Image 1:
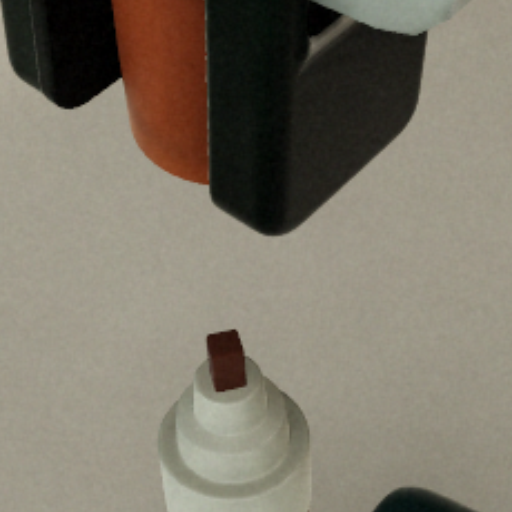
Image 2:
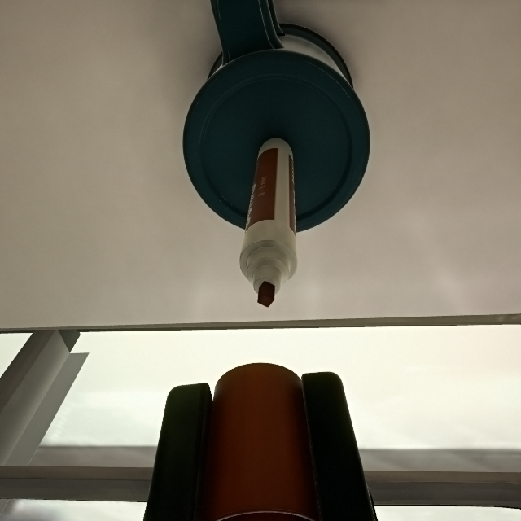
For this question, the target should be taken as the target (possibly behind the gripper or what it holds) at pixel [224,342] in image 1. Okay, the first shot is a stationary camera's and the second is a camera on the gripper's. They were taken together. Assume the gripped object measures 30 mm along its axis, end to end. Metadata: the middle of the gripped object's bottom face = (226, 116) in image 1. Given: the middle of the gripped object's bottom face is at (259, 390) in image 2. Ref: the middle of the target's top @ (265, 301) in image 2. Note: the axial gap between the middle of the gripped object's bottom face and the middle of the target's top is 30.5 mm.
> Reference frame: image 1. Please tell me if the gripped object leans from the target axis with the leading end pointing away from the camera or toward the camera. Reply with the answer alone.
Away
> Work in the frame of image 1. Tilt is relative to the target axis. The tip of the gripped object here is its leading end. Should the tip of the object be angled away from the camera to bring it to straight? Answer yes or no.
no
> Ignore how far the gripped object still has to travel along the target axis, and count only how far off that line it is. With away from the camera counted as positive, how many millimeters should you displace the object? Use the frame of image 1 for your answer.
-2 mm
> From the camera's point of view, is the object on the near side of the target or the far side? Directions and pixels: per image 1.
The far side.
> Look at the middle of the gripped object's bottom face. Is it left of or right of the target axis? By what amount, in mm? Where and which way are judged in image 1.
2 mm right
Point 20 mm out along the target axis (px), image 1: (212, 210)
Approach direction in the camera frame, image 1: [0.04, 0.66, 0.75]
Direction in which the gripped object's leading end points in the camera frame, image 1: [0.00, 0.61, 0.79]
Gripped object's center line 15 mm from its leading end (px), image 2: (261, 465)
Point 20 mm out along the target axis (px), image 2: (261, 359)
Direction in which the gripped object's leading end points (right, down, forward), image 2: [-0.02, -0.59, 0.81]
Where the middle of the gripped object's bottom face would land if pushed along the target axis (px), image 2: (266, 293)
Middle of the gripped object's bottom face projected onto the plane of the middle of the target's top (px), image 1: (242, 328)
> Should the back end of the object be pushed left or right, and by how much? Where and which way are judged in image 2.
Left, 4.6°
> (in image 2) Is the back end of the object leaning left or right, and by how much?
Right, 4.6°
